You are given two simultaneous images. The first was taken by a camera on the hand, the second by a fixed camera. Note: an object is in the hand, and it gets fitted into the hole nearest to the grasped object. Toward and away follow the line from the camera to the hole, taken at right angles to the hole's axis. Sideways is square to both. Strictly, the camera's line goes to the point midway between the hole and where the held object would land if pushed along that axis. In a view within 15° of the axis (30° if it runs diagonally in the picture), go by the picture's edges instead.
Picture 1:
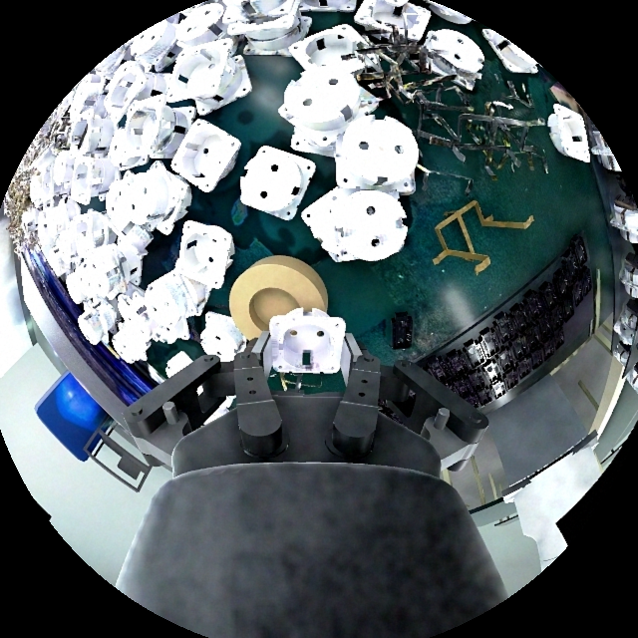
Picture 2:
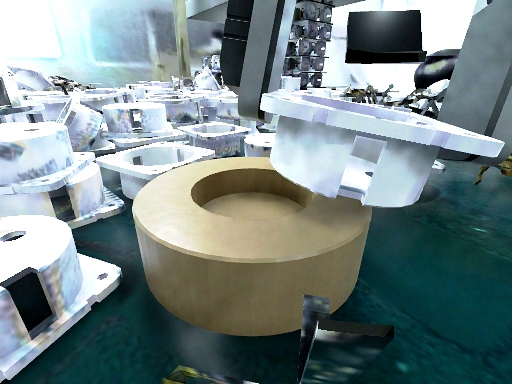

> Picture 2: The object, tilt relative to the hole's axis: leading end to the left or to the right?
left
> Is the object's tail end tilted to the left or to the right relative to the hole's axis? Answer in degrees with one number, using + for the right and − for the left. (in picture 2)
+9
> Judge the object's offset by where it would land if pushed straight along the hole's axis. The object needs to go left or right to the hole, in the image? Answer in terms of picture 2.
Left
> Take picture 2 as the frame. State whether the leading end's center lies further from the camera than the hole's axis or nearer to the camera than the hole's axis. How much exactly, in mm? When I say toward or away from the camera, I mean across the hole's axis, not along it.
nearer, 8.0 mm
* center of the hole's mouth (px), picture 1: (274, 313)
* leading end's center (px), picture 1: (307, 332)
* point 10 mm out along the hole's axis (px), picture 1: (270, 319)
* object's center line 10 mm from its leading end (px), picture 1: (307, 340)
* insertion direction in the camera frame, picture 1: [0.11, -0.50, 0.86]
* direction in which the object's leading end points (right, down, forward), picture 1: [-0.04, -0.50, 0.87]
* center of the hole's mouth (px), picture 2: (253, 188)
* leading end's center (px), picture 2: (339, 173)
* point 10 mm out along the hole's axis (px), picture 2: (253, 160)
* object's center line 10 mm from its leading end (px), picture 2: (350, 139)
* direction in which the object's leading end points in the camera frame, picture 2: [-0.16, 0.89, 0.42]
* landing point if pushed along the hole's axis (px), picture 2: (334, 205)
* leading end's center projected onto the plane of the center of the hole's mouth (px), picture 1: (309, 324)
